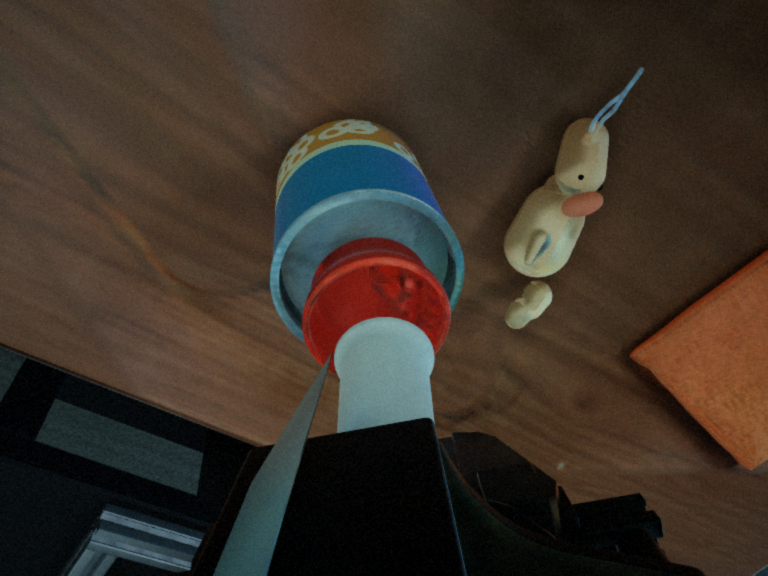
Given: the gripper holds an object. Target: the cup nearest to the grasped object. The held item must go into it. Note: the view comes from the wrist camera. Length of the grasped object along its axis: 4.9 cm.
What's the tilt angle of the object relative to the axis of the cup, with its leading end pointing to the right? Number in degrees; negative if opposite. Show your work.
Leading end at (384, 356)
20 mm back along its center line: (385, 403)
If it were straight, that would be at (393, 402)
The difference has a component of 8.1 px to the left
At about 3.75 px/mm, that's 8.1 / 3.75 = 2.2 mm
Its tail end leans asin(2.2 / 20) = 6° that way, so its leading end points to the right
Answer: 6
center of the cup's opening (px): (377, 325)
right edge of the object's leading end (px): (433, 350)
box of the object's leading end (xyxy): [334, 315, 433, 394]
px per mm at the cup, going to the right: 3.2
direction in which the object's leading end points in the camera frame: [-0.02, -0.53, 0.85]
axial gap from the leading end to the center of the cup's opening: 16.3 mm
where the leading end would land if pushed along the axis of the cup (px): (377, 325)
